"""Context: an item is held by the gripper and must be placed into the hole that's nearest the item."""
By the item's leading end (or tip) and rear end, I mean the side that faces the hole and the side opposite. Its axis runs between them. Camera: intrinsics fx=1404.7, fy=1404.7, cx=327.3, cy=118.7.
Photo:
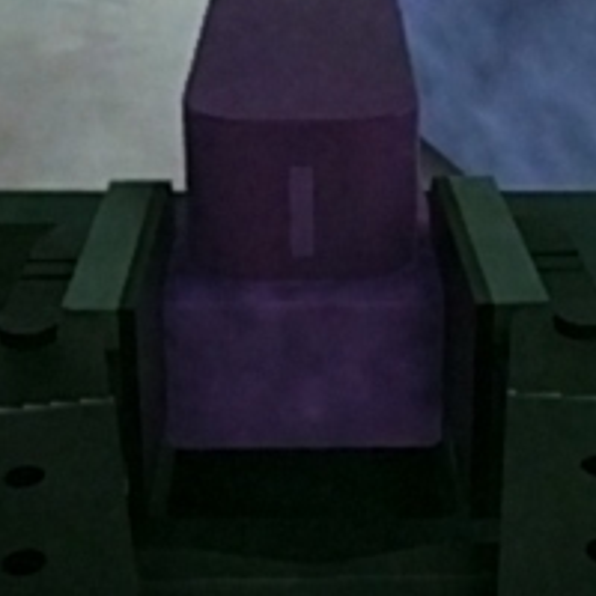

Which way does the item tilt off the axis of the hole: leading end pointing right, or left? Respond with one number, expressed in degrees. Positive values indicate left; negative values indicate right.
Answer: 0

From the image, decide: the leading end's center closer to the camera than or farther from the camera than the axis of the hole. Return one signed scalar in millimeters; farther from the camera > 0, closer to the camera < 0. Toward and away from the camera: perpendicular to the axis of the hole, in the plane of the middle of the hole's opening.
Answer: 1.8

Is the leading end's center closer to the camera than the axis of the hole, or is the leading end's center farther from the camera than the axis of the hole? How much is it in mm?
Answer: 1.8 mm farther

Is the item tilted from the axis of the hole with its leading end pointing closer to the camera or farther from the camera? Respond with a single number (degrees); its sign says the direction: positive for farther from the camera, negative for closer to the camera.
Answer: -4

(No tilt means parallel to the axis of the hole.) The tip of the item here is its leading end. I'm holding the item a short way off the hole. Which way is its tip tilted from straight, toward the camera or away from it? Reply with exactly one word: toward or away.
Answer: toward

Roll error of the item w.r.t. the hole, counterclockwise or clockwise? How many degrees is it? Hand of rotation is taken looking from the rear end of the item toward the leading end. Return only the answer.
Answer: 1 degree counterclockwise

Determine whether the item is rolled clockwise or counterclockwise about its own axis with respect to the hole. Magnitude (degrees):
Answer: 1 degree counterclockwise

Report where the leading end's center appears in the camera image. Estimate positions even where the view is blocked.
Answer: (305, 312)

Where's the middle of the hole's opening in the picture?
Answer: (303, 345)

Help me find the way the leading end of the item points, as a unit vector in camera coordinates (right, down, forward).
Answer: [0.01, 0.94, 0.34]

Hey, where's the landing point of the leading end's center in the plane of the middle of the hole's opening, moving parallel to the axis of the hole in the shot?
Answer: (306, 337)

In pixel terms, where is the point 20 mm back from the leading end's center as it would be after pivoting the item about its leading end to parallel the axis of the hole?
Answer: (305, 172)

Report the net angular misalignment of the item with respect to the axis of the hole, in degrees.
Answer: 4
